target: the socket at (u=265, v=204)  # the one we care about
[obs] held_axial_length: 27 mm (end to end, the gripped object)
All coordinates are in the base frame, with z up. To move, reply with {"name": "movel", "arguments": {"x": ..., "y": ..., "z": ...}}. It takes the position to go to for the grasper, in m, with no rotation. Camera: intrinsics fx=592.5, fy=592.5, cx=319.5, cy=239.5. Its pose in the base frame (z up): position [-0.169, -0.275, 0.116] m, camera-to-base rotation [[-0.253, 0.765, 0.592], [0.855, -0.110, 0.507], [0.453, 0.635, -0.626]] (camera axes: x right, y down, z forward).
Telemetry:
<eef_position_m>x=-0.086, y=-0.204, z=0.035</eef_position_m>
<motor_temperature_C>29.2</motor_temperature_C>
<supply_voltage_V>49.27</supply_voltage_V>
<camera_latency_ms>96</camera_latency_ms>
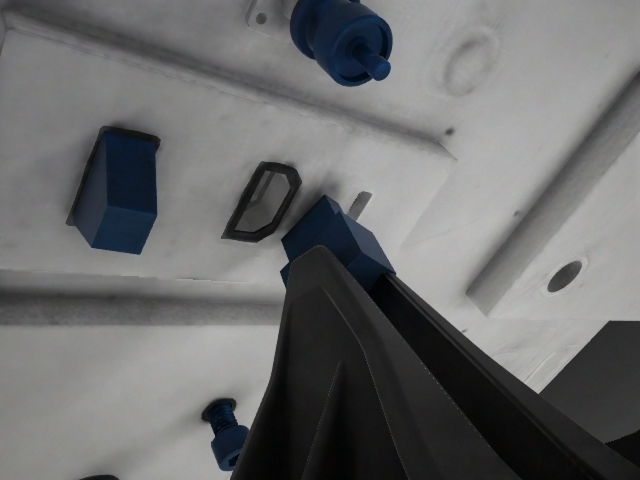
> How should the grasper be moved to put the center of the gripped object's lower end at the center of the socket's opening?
{"name": "movel", "arguments": {"x": -0.091, "y": -0.217, "z": 0.031}}
